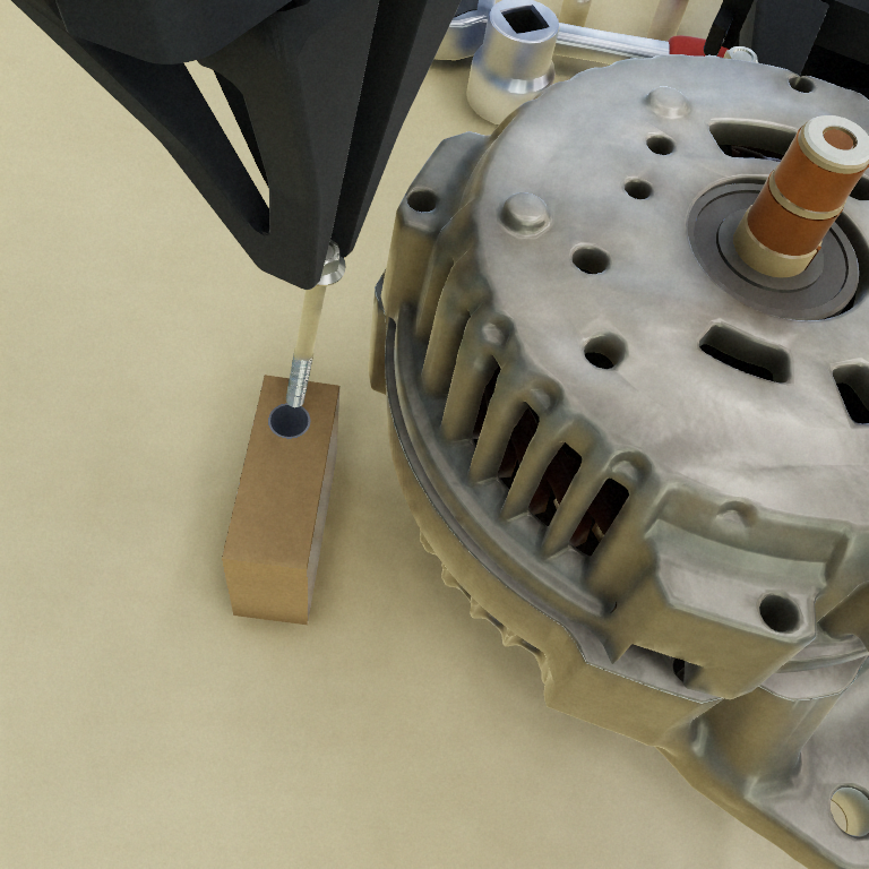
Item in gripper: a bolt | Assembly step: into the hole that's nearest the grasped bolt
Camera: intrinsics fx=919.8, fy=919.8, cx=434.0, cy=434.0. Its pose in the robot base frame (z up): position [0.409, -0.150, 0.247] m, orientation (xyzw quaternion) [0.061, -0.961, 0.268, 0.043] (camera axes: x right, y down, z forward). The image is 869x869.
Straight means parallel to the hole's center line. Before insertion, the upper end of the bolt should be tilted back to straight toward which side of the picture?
Left
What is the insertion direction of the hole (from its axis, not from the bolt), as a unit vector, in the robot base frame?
[0.00, 0.00, -1.00]
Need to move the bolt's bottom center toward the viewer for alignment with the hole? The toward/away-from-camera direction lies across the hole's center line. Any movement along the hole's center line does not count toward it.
Yes
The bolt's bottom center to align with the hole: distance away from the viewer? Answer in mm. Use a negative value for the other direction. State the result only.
-5
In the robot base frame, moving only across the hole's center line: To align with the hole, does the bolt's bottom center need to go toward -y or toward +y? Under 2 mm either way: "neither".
+y
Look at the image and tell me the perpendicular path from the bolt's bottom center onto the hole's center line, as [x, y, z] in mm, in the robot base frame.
[0.5, 5.4, 0.0]
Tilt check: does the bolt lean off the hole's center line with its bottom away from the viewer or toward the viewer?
Away
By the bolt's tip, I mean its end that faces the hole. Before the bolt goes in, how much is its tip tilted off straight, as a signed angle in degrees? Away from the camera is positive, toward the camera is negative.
+4°
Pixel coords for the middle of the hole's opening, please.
(289, 420)
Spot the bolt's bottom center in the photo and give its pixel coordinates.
(294, 400)
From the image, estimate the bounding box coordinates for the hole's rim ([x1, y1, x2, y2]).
[270, 404, 308, 436]
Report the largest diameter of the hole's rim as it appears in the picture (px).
38 px
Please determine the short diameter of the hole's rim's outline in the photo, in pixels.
32 px
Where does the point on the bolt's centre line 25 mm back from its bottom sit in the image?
(304, 350)
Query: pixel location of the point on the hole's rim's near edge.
(289, 436)
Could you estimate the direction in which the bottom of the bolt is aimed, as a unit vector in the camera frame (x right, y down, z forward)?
[-0.22, 0.45, 0.87]
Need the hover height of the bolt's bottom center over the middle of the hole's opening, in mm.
1 mm
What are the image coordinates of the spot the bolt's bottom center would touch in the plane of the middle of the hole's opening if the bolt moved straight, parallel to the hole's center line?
(295, 403)
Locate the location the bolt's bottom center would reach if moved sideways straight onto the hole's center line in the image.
(289, 417)
